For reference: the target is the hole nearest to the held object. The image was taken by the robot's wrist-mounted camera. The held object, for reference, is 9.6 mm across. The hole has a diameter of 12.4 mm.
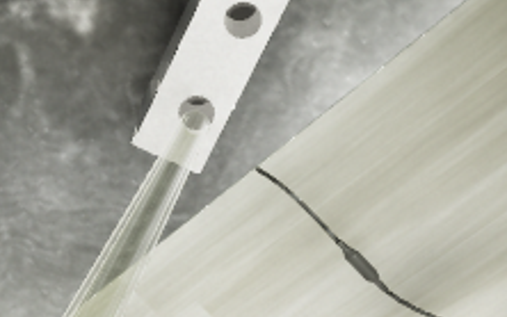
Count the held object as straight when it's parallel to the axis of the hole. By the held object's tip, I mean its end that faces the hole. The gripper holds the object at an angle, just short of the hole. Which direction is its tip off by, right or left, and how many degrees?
Right, 7 degrees
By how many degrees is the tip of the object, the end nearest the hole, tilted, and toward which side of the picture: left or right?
7° to the right
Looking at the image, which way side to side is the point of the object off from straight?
Right
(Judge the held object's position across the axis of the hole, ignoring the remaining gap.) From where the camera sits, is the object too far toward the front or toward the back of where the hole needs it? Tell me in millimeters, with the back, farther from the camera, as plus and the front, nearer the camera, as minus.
+1.9 mm
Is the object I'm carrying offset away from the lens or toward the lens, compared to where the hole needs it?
It's offset away from the lens.
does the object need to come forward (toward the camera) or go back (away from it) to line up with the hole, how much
forward, 1.9 mm
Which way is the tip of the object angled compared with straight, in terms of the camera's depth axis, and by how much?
Away from the camera, 4°
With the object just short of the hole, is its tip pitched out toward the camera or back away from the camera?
Back away from the camera
